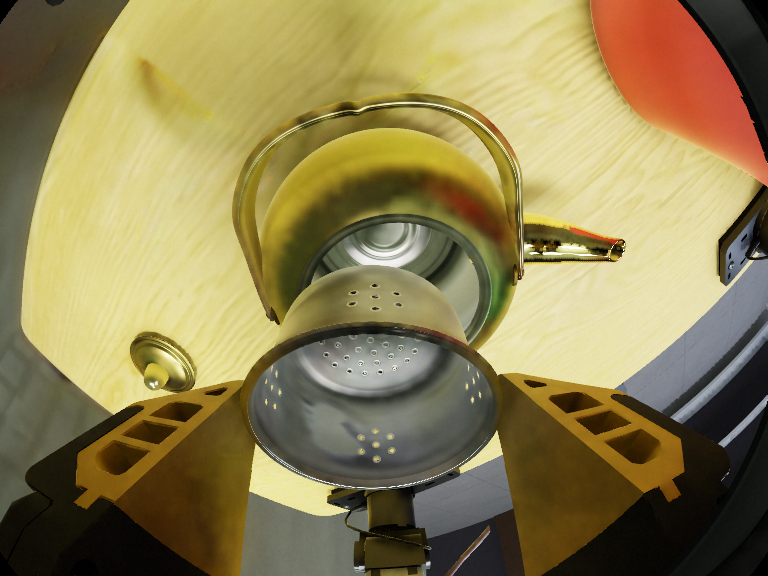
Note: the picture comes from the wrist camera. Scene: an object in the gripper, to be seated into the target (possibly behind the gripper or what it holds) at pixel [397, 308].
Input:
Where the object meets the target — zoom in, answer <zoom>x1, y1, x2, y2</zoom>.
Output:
<zoom>140, 70, 600, 530</zoom>
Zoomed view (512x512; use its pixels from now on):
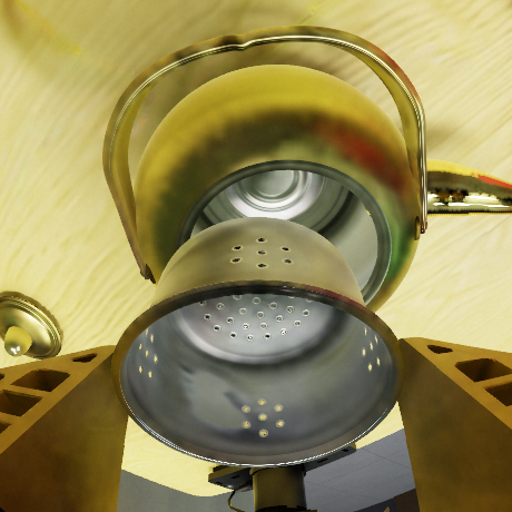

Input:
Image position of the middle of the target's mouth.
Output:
[287, 265]

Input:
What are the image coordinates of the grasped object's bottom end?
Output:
[257, 299]

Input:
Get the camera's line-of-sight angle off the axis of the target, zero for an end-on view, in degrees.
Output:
36

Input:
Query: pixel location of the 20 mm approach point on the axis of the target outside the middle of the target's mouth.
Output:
[292, 302]

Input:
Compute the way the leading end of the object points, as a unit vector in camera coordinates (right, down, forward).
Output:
[-0.05, -0.48, 0.88]

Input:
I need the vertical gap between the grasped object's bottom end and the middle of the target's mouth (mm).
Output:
13.6

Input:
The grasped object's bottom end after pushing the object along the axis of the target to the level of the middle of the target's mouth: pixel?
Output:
[256, 275]

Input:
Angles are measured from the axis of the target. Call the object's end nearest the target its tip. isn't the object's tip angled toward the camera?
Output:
no

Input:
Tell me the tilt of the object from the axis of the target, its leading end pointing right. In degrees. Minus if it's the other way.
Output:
0

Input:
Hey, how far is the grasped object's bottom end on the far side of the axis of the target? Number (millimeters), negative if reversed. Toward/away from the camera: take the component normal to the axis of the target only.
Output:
3.4

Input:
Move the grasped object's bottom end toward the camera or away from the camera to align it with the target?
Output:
toward
